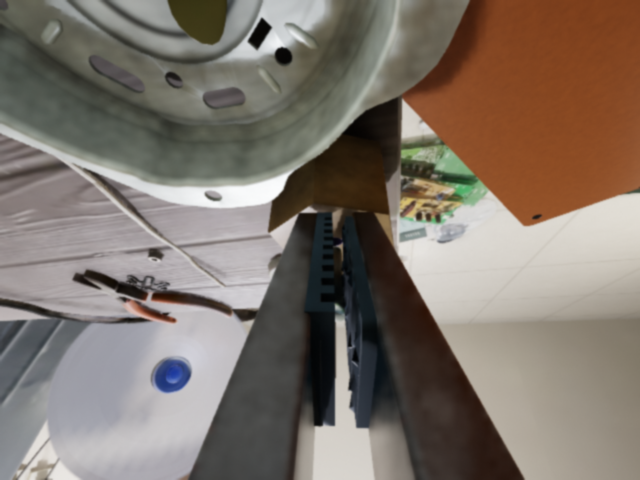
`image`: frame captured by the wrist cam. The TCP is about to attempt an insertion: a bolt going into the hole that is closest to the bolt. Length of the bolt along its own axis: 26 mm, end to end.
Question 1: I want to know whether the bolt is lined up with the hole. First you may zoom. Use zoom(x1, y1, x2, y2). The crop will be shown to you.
zoom(270, 210, 430, 370)
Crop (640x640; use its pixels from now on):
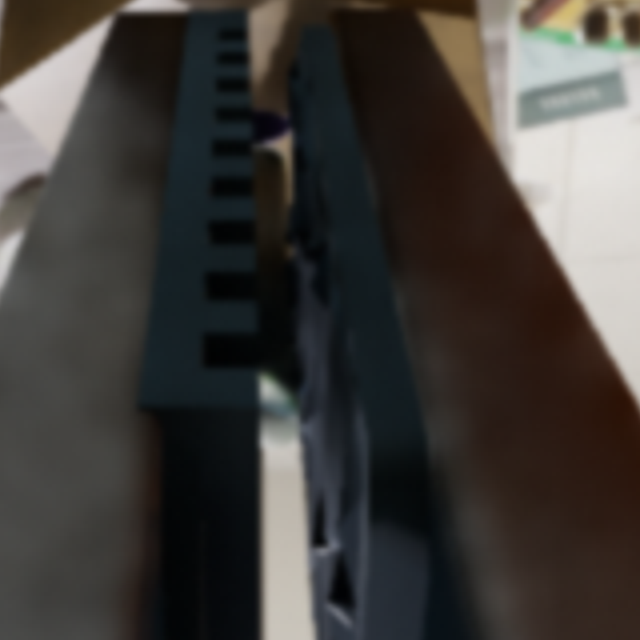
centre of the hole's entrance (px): (256, 127)
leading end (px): (261, 157)
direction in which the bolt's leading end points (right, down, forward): [0.03, -0.66, 0.75]
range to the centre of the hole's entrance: 9.1 cm
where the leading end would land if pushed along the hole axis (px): (261, 126)

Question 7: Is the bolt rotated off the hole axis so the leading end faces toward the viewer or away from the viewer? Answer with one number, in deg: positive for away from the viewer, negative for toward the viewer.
19

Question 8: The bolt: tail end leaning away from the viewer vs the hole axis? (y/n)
no
